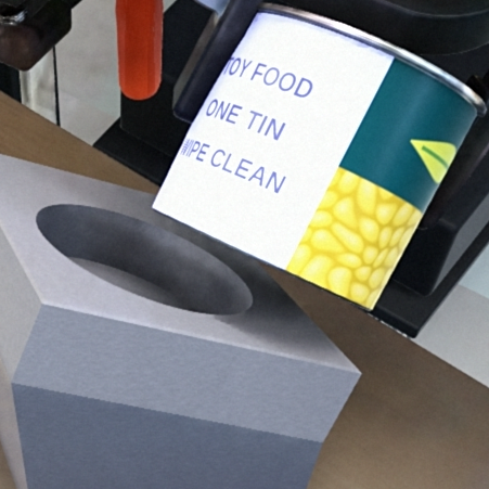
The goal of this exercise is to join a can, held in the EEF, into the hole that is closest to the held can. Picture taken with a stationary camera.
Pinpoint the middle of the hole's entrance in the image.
(144, 256)

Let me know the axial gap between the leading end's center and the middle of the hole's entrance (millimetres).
12.7

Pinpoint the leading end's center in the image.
(258, 259)

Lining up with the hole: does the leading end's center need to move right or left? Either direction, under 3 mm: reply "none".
Left

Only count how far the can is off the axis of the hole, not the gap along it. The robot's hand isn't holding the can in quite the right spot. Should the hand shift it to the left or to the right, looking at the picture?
It should shift it to the left.

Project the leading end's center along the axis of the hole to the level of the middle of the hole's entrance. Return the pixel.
(238, 301)

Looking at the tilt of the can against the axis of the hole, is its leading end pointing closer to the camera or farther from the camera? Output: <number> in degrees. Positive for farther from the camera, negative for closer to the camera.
-15

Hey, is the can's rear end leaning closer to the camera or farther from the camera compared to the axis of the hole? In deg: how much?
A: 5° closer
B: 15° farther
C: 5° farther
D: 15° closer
B

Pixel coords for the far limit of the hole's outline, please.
(161, 228)

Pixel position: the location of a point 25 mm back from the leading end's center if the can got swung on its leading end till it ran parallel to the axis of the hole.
(301, 173)

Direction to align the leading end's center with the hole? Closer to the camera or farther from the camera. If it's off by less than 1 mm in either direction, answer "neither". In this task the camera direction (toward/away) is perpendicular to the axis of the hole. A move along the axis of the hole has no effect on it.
Farther

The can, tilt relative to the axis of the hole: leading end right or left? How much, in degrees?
2° left

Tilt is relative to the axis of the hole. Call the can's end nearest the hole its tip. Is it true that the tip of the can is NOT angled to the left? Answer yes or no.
no

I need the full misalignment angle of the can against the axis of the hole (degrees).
15
